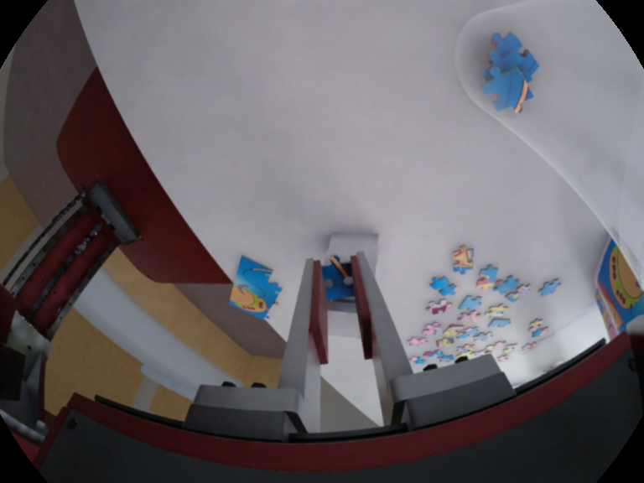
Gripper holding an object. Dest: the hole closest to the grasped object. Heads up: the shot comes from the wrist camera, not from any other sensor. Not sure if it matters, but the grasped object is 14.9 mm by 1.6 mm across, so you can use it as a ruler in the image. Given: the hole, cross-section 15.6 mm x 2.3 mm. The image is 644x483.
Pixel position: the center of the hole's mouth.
(345, 300)
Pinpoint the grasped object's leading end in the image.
(340, 297)
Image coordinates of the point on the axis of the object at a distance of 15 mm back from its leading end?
(337, 272)
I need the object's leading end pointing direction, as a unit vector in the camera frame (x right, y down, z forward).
[0.15, 0.88, 0.46]
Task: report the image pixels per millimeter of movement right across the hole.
2.0
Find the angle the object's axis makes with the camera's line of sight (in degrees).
49
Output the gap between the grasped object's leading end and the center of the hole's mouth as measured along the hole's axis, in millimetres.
3.8
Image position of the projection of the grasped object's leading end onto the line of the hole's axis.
(345, 296)
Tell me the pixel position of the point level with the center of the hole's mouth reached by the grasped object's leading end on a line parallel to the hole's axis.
(341, 301)
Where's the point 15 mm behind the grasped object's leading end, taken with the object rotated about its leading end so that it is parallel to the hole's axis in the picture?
(338, 278)
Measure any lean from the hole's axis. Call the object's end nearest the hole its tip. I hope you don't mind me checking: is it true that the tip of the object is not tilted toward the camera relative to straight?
No
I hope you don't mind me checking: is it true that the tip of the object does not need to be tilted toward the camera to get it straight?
Yes
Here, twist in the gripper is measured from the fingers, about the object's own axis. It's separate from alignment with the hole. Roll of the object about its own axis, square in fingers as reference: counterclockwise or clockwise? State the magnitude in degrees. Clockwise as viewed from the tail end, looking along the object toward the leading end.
0°
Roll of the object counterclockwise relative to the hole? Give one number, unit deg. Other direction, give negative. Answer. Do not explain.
15
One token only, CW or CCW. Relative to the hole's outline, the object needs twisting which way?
CW
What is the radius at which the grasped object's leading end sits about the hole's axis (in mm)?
2.3
